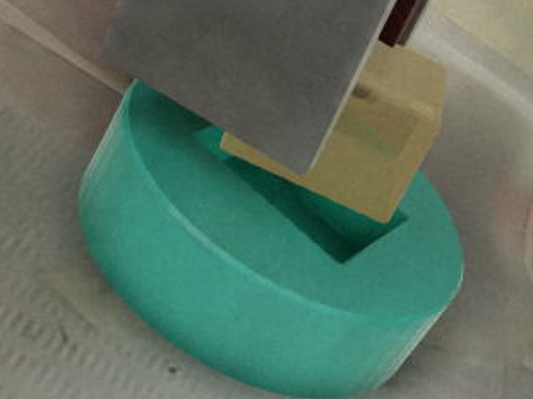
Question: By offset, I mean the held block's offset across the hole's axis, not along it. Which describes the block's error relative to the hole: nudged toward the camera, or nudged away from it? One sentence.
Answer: It's nudged toward the camera.

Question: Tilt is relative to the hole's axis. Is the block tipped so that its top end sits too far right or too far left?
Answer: left

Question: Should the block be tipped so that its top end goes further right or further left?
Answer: right

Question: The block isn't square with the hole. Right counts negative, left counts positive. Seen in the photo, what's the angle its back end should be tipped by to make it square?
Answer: -5.6°

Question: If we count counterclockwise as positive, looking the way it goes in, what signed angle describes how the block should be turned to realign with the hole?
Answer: -23.4°

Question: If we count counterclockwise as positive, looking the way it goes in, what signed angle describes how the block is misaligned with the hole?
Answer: 23.4°

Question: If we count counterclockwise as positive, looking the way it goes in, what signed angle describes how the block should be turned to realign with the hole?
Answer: -23.4°

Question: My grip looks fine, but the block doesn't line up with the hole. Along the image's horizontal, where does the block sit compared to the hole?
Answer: To the left of it.

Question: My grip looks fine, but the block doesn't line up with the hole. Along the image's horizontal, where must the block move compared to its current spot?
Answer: To the right of it.

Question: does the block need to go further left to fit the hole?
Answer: no
